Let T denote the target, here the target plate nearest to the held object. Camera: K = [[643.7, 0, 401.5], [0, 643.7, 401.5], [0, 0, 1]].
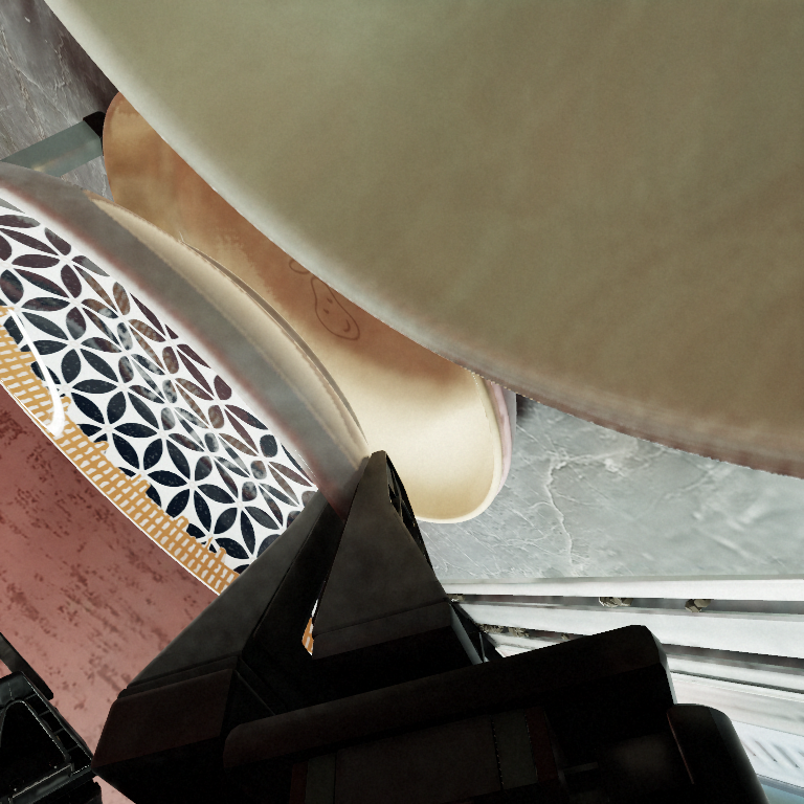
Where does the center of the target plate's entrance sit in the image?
(286, 342)

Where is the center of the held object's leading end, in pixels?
(232, 387)

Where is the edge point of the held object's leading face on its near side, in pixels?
(298, 329)

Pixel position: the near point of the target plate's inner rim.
(395, 249)

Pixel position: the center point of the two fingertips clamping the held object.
(369, 481)

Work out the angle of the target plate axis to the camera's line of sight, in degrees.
67.7

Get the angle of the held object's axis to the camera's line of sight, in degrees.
68.5

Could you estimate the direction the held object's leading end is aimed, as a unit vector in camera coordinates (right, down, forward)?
[0.57, -0.64, 0.52]

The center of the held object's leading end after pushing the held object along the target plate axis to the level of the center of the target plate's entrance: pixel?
(294, 333)

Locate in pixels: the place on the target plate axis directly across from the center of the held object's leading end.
(226, 394)

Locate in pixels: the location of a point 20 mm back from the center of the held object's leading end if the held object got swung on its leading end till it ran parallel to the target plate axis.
(188, 425)

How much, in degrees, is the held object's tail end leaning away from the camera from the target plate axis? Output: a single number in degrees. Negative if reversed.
-5.4

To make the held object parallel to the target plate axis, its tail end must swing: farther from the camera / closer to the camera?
farther

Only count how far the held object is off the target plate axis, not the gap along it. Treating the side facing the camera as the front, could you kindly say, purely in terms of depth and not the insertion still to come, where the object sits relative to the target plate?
In front of it
